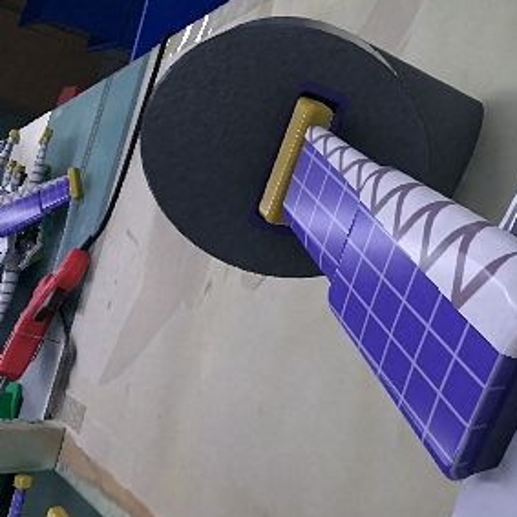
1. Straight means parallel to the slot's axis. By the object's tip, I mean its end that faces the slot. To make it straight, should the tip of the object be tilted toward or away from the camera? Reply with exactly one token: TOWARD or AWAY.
AWAY

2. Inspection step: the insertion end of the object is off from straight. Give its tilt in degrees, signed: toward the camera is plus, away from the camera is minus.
4°

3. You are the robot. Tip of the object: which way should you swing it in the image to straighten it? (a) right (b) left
a

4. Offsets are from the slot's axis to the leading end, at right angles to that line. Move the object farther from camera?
Yes

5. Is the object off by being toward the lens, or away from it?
Toward the lens, 1.8 mm.

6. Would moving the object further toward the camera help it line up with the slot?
No

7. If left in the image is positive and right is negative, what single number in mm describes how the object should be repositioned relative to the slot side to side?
-3.0 mm

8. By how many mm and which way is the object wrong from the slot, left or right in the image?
3.0 mm left

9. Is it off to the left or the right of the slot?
left
